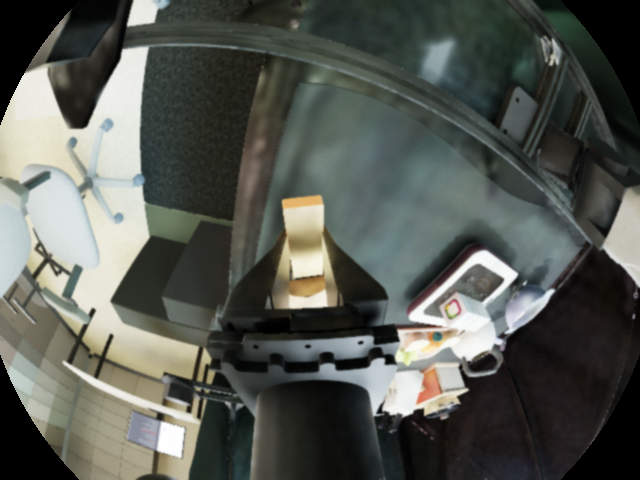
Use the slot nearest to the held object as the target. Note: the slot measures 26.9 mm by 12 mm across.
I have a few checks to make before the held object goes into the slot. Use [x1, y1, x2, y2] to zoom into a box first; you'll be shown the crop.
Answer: [230, 190, 360, 320]
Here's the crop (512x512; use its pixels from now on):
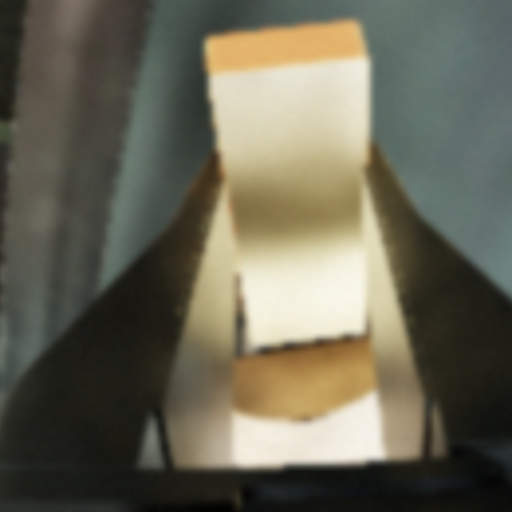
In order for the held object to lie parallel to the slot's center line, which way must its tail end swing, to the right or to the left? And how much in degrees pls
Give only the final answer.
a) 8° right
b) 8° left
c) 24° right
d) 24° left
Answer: b
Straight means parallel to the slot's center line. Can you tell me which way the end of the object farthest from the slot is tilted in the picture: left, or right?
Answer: Right
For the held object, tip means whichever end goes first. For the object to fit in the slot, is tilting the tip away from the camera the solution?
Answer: No
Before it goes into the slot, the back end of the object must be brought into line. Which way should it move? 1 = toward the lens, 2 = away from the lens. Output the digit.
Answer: 2
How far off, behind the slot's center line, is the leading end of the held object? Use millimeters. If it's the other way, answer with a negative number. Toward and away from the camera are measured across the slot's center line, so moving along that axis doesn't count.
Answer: -4
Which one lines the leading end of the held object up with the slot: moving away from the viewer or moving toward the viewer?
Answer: Away
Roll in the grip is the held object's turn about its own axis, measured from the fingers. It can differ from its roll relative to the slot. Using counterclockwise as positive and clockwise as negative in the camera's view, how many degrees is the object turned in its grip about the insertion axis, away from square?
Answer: +6°
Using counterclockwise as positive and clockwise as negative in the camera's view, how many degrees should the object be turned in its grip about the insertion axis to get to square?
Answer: -6°
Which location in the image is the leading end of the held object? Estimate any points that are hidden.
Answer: (306, 322)
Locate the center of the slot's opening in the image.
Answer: (301, 324)
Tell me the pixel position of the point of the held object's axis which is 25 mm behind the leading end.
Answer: (300, 249)
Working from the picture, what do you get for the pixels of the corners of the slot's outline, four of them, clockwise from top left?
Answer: (244, 314), (360, 295), (363, 334), (242, 353)
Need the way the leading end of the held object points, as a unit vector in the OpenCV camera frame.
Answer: [0.00, 0.66, 0.75]
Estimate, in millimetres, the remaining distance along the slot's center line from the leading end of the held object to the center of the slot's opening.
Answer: 4 mm
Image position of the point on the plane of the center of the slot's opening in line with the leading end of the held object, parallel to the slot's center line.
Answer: (311, 335)
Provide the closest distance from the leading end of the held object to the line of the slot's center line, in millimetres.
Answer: 4
